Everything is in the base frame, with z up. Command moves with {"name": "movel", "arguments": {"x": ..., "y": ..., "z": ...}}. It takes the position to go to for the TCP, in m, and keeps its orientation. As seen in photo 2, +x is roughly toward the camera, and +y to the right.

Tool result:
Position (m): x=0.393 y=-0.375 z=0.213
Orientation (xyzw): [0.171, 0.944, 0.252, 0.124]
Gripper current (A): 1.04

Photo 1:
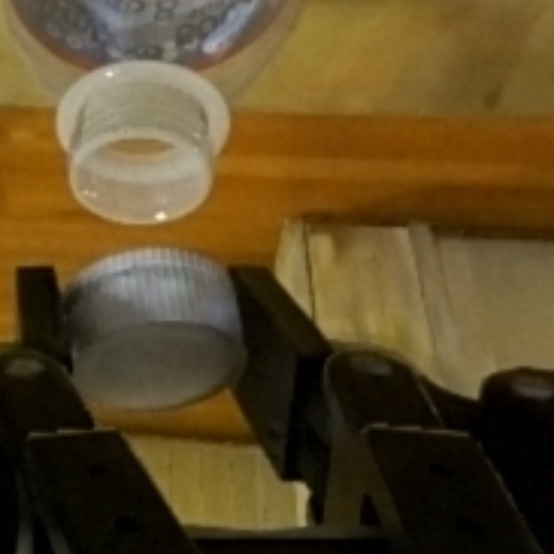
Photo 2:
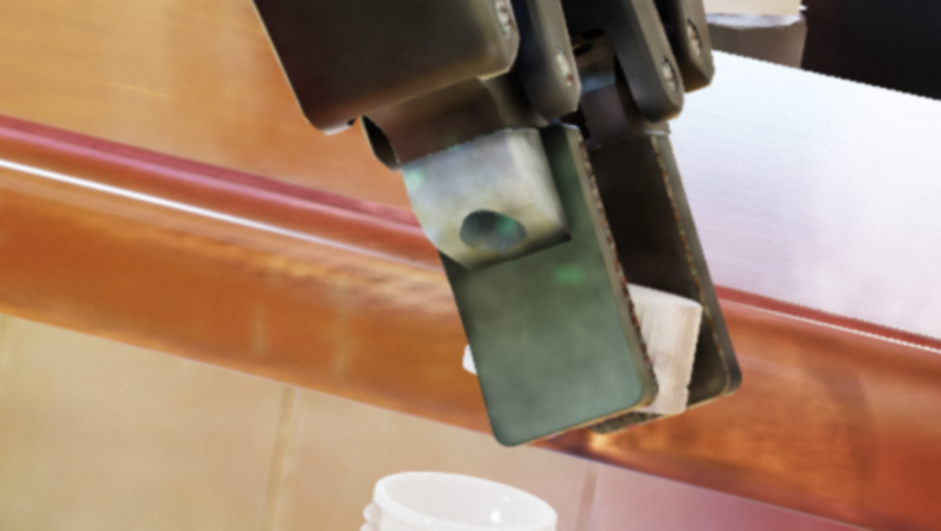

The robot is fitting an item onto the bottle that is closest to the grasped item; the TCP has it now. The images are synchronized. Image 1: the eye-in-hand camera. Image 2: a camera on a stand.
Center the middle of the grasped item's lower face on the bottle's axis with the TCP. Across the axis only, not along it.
{"name": "movel", "arguments": {"x": 0.391, "y": -0.386, "z": 0.213}}
